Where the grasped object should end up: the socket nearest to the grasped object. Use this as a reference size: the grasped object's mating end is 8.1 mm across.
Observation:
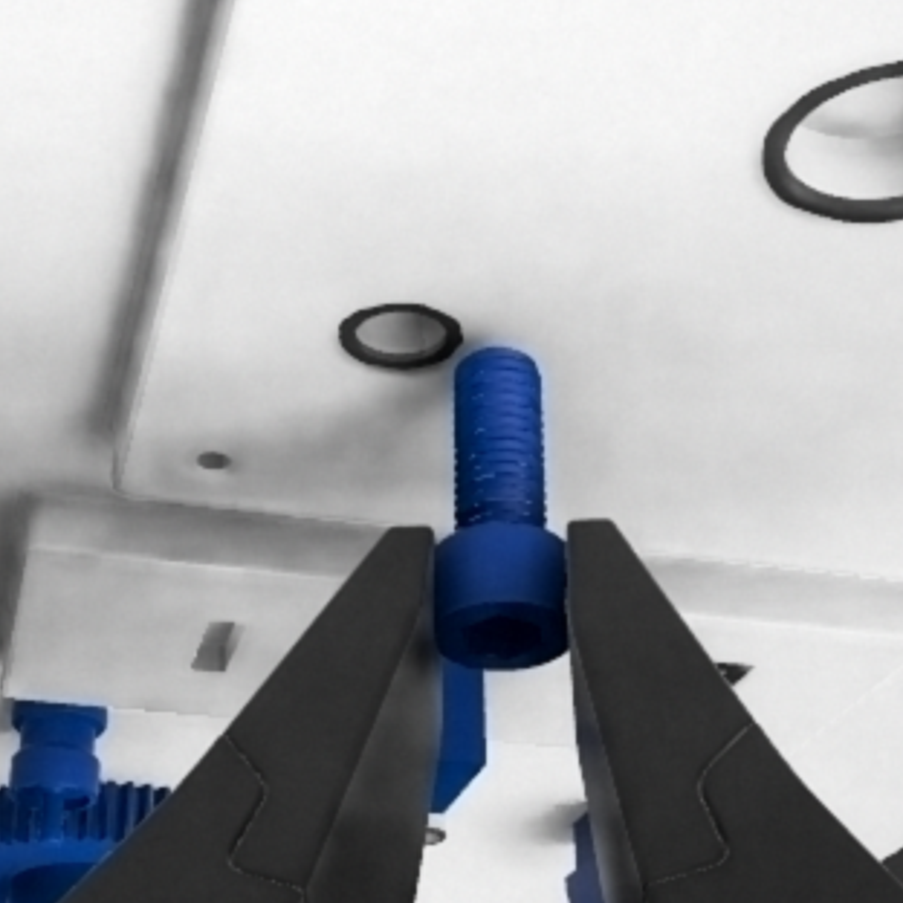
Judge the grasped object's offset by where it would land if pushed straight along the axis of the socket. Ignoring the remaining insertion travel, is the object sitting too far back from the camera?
No.
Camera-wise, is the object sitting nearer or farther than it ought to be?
nearer
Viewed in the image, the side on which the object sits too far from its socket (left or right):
Right
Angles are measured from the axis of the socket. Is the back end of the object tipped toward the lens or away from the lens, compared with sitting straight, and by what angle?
Toward the lens, 5.7°
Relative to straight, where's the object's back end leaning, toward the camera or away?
It's leaning toward the camera.
